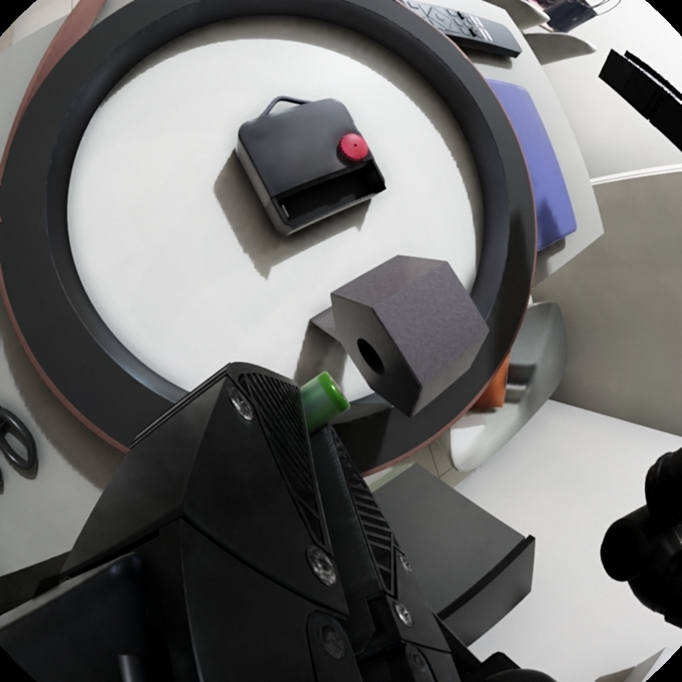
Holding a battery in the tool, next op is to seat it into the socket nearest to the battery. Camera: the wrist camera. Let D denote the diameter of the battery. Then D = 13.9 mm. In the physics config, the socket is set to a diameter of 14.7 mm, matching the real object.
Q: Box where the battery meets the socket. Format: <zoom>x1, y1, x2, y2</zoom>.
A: <zoom>300, 290, 470, 460</zoom>
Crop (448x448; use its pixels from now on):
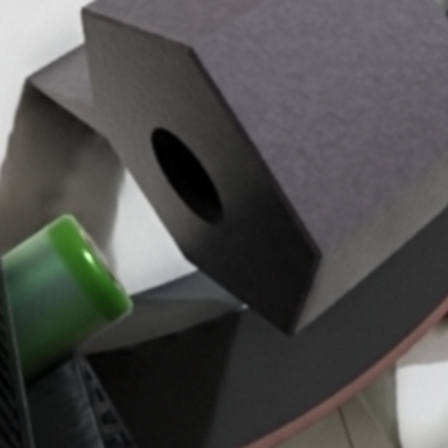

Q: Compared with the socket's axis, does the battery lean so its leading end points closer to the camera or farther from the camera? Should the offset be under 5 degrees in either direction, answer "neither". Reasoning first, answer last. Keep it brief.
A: If it were straight, the battery would be seen about 79° from end-on
It's seen about 94° from end-on
Its back end leans 94 - 79 = 15° farther from the camera, so its leading end points closer to the camera
Answer: Closer

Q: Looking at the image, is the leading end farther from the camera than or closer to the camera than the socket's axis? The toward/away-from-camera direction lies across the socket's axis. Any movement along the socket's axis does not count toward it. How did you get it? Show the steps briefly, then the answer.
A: Leading end at [103, 259], socket at [186, 177]
Gap along the axis ≈ 15.3 mm
Pushed straight in, it lands at [204, 189]
Its miss has a component of 7.9 px closer to the camera
Scale that way ≈ 2.59 px/mm
Offset = 7.9 / 2.59 = 3.1 mm
Answer: Closer
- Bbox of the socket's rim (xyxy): [151, 127, 223, 225]
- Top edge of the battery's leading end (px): [70, 210]
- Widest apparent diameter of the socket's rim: 116 px
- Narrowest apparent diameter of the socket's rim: 37 px
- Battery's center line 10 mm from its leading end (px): [34, 305]
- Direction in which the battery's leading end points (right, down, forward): [0.82, -0.57, 0.03]
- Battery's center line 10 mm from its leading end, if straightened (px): [33, 306]
